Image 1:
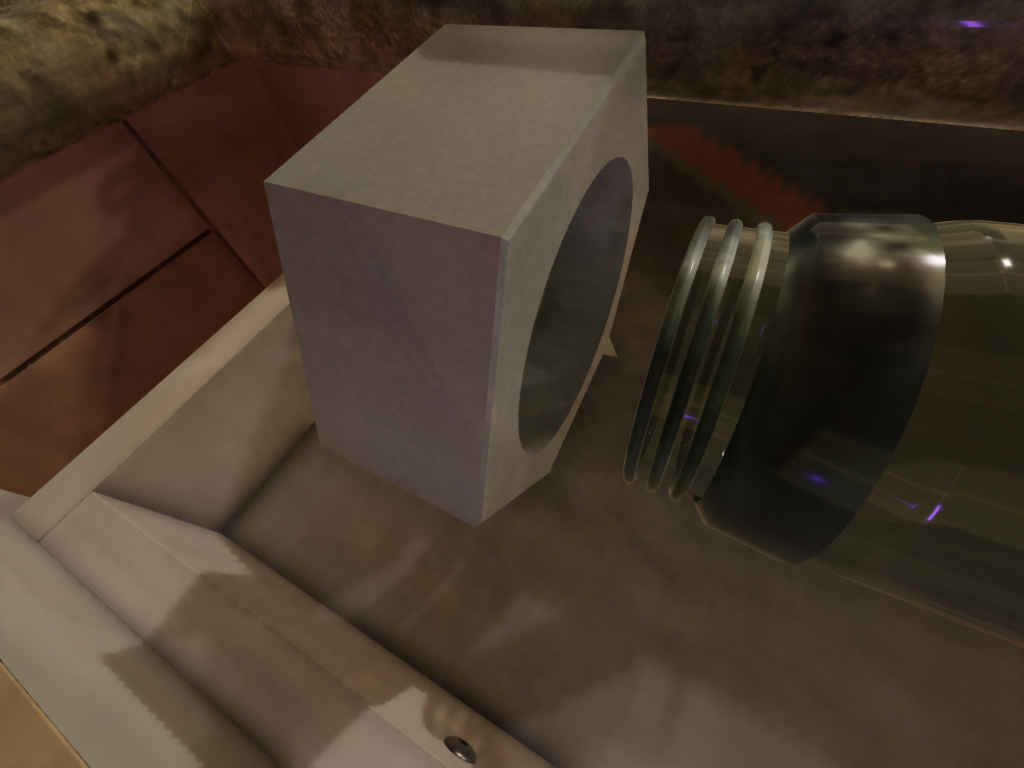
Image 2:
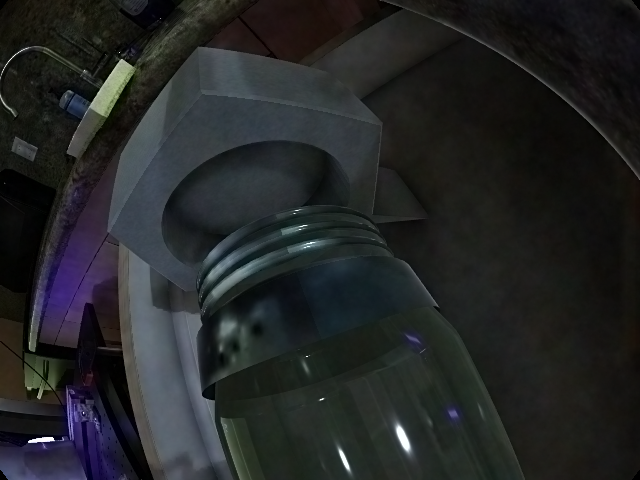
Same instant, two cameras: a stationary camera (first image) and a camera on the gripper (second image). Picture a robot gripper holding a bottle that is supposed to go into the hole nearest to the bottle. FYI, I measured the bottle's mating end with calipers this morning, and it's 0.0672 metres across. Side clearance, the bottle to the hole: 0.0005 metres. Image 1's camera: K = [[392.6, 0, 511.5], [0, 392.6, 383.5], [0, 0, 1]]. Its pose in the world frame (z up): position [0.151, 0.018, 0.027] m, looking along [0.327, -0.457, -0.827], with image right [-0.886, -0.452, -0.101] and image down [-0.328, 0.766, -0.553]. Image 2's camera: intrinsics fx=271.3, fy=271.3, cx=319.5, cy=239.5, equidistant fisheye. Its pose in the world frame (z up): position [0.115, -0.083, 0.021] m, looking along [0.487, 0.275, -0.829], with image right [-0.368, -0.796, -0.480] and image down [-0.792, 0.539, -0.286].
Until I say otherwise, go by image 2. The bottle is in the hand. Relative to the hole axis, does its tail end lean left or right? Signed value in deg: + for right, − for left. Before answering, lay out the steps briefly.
Leading end at (292, 273)
50 mm back along its center line: (350, 424)
If it were straight, that would be at (353, 421)
The difference has a component of 4.7 px left
At about 3.67 px/mm, that's 4.7 / 3.67 = 1.3 mm
Its tail end leans asin(1.3 / 50) = 1° that way, so its leading end points right
Answer: -1
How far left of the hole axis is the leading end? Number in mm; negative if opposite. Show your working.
Leading end at (292, 273), hole at (260, 223)
Gap along the axis ≈ 19.7 mm
Pushed straight in, it lands at (274, 226)
Its miss has a component of 12.4 px right
Scale that way ≈ 2.81 px/mm
Offset = 12.4 / 2.81 = 4.4 mm
Answer: -4.4
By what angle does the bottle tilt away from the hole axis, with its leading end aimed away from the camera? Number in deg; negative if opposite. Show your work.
If it were straight, the bottle would be seen about 65° from end-on
It's seen about 61° from end-on
Its tail end leans 65 - 61 = 4° towards the camera, so its leading end points away from the camera
Answer: 4
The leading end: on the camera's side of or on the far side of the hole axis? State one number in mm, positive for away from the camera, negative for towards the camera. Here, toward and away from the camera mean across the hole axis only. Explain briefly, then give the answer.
Image 2: leading end at (292, 273), hole at (260, 223)
Image 1: leading end at (662, 356), hole at (583, 320)
Let g be the gap along the axis, d the offset away from image 2's camera, and s the offset to the right in image 2
s ≈ 4.4 mm
In image 2 it looks 18.4 mm out along the axis: 0.8 g + 0.6 d - 0.02 s = 18.4
In image 1 it looks 2.7 mm across the axis (down is positive): 0.94 d - 0.34 s = 2.7
Solving: g = 19.8 mm, d = 4.5 mm
Answer: 4.5
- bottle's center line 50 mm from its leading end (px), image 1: (934, 423)
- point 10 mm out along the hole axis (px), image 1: (624, 332)
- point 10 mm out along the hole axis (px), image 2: (268, 246)
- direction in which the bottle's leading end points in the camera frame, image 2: [-0.34, -0.77, 0.55]
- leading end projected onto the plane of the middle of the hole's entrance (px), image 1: (584, 332)
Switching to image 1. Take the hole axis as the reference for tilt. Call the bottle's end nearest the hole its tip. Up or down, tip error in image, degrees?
Down 3°
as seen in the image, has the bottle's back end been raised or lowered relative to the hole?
it's been raised.
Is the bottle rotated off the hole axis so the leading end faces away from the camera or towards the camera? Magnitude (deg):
away, 3 deg
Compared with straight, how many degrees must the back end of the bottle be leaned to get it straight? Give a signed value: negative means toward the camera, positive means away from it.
+3°
